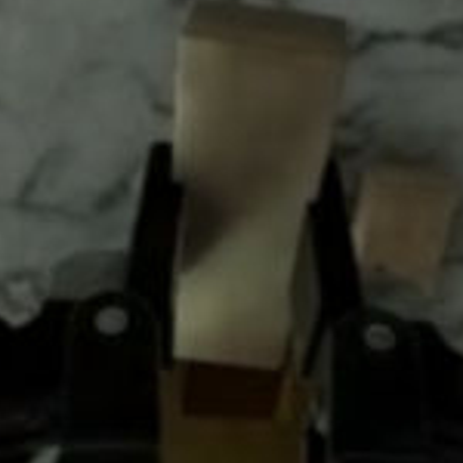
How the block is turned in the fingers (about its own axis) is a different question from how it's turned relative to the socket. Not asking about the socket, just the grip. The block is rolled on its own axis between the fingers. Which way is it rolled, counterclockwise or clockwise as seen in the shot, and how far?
Clockwise, 5°
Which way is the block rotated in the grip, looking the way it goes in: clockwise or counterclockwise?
clockwise
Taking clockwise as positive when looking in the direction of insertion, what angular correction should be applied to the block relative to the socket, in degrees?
-5°
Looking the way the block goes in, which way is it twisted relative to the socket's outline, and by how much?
Clockwise, 5°
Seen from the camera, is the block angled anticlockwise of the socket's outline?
No
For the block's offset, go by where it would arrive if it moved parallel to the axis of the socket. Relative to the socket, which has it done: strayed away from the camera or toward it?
away
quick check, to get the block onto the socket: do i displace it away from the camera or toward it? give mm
toward the camera, 3.7 mm
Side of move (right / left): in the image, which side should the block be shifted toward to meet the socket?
Right
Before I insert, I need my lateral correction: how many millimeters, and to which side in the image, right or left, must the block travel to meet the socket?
4.1 mm, right
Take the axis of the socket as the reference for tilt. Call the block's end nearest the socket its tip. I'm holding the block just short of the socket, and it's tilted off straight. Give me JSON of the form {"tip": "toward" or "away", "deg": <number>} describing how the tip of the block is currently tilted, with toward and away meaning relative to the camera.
{"tip": "toward", "deg": 2}
